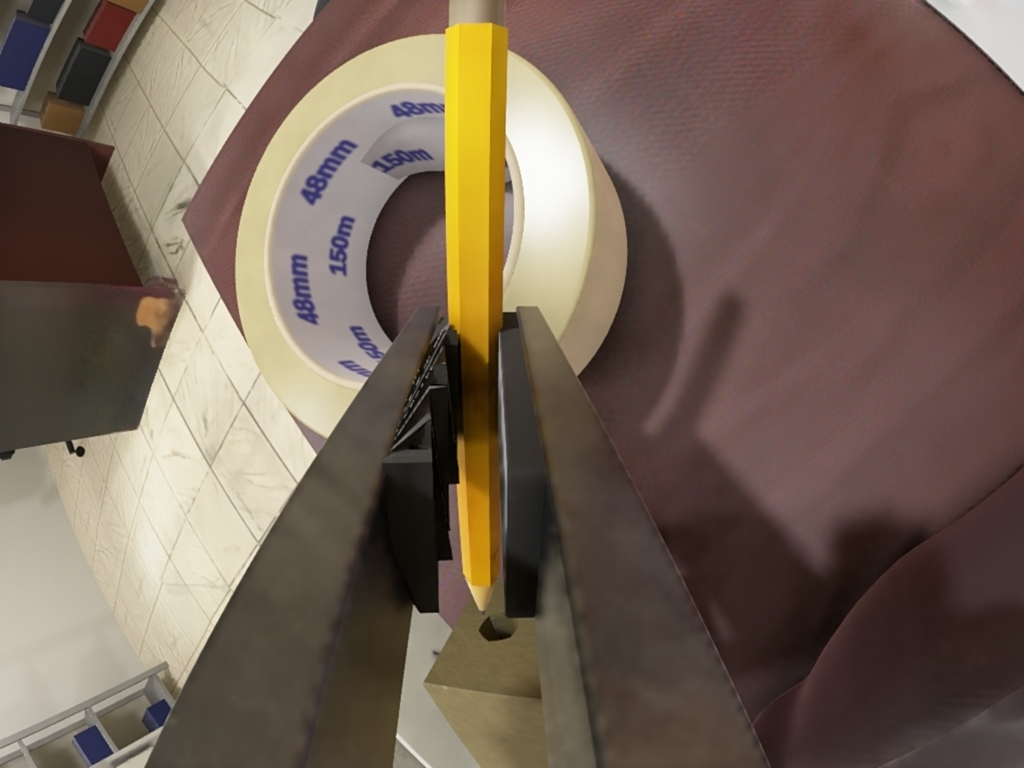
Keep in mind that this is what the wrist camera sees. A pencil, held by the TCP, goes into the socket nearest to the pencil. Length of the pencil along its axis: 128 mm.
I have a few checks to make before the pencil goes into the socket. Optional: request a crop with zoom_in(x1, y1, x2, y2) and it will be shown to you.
zoom_in(370, 530, 530, 690)
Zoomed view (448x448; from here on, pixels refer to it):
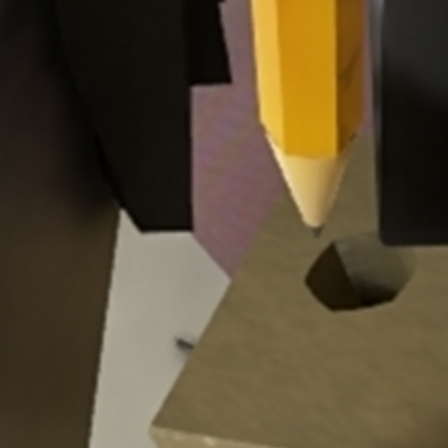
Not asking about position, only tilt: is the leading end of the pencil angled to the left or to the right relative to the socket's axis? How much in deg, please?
11 degrees left
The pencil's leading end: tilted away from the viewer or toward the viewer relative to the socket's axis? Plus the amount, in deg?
17 degrees away
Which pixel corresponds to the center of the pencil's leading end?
[316, 235]
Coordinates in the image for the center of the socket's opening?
[361, 270]
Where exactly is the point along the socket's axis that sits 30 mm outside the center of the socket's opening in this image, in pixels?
[256, 15]
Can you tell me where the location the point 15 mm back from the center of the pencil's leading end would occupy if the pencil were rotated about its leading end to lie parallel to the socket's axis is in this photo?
[262, 111]
